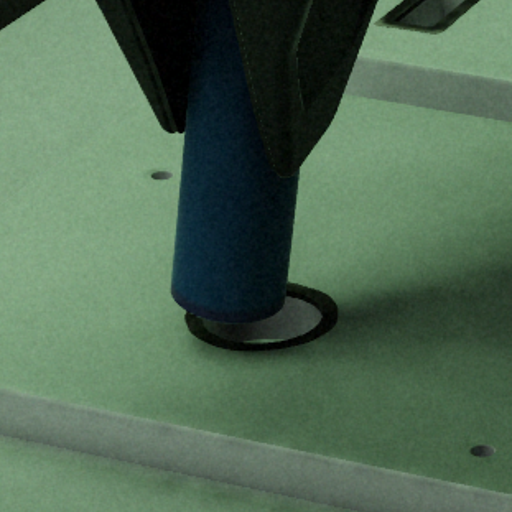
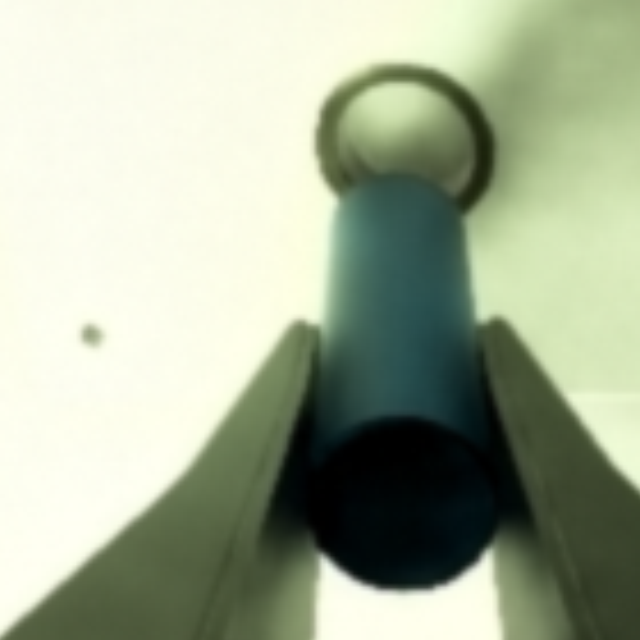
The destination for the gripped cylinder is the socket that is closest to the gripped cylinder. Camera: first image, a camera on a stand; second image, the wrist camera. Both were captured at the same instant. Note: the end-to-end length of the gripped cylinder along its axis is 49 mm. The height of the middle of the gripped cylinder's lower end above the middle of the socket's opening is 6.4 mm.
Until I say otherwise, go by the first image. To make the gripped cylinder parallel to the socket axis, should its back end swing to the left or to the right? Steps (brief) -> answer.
Leading end at (227, 296)
30 mm back along its center line: (247, 104)
If it were straight, that would be at (215, 98)
The difference has a component of 31.5 px to the right
At about 7.42 px/mm, that's 31.5 / 7.42 = 4.2 mm
Its back end leans asin(4.2 / 30) = 8° that way, so its leading end points to the left
Answer: Left

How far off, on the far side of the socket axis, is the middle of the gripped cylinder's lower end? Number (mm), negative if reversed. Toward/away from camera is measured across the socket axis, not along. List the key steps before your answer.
The first image: leading end at (227, 296), socket at (262, 315)
The second image: leading end at (397, 234), socket at (404, 149)
Let g be the gap along the axis, d the offset away from the first image's camera, and s the offset to the right in the first image
s ≈ -4.7 mm
In the first image it looks 2.9 mm out along the axis: 0.89 g + 0.45 d = 2.9
In the second image it looks 2.4 mm across the axis (right is positive): -0.81 d + 0.58 s = 2.4
Solving: g = 6.5 mm, d = -6.3 mm
Answer: -6.3

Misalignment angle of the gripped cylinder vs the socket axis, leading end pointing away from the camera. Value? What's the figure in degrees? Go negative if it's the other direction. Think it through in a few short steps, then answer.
If it were straight, the gripped cylinder would be seen about 64° from end-on
It's seen about 60° from end-on
Its back end leans 64 - 60 = 4° nearer to the camera, so its leading end points further from the camera
Answer: +4
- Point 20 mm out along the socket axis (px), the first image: (254, 187)
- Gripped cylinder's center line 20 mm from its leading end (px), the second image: (398, 323)
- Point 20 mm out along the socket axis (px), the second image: (377, 227)
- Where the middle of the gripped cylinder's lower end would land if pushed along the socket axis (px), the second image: (405, 209)
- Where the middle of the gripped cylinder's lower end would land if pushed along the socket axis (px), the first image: (230, 337)

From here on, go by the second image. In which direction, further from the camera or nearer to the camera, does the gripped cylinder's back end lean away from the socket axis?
Nearer

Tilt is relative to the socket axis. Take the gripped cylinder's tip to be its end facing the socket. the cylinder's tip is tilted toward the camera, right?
no
